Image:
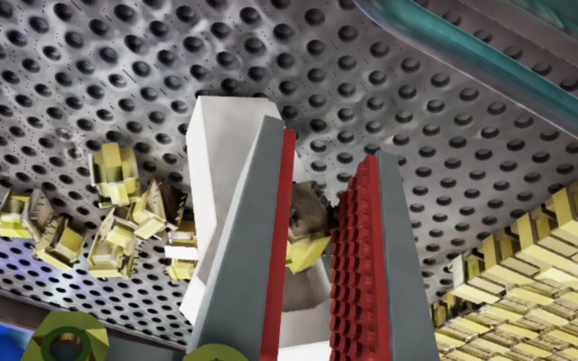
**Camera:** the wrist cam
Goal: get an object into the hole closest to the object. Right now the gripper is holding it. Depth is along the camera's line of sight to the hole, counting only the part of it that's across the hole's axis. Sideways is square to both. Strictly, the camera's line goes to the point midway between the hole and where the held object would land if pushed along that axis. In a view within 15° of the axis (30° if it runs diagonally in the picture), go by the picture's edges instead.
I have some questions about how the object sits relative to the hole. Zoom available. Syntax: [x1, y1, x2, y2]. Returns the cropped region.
[200, 161, 400, 361]
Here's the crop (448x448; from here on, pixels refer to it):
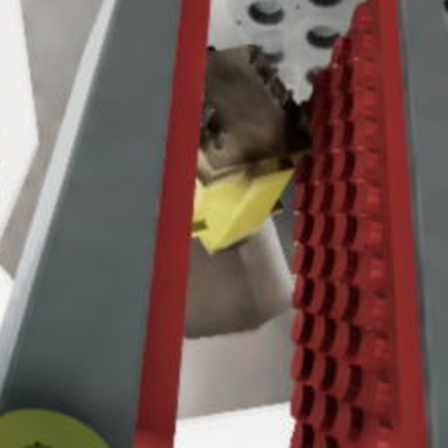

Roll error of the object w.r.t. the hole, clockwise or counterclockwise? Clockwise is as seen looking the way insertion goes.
Counterclockwise

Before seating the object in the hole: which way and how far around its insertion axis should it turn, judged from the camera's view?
clockwise 11°

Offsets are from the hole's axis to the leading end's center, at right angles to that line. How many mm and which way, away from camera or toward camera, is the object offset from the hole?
3 mm away from the camera.

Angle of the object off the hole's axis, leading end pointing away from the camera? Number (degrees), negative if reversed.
-8

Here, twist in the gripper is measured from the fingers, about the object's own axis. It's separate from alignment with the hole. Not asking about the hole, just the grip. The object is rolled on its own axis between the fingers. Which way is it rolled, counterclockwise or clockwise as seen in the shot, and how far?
Counterclockwise, 34°

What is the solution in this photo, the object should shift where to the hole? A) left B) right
B

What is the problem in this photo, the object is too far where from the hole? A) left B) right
A
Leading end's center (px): [191, 186]
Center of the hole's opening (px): [193, 238]
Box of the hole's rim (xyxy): [91, 148, 295, 338]
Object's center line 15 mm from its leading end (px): [238, 97]
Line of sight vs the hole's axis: 34°
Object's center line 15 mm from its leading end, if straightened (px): [239, 115]
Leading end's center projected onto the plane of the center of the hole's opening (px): [181, 203]
